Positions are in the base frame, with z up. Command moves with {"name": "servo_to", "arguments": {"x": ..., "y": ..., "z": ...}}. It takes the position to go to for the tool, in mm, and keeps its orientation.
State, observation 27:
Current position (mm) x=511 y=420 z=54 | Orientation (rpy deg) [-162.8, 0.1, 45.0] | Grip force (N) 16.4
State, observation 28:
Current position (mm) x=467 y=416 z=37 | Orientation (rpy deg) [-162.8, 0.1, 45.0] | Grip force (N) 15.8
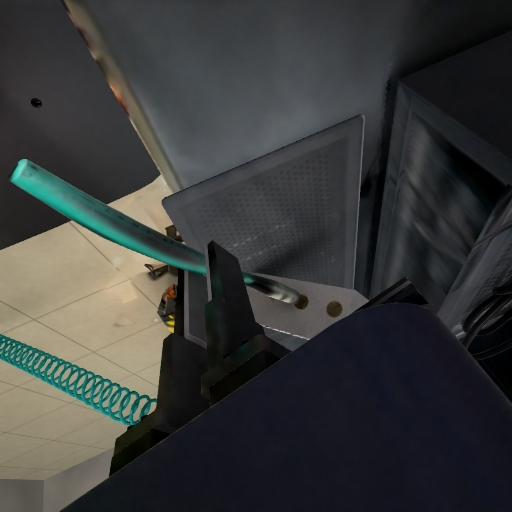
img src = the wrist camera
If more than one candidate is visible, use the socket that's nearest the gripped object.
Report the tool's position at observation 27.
x=511 y=420 z=54
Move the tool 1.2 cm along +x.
{"name": "servo_to", "arguments": {"x": 479, "y": 416, "z": 37}}
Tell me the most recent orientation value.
[-162.8, 0.1, 45.0]
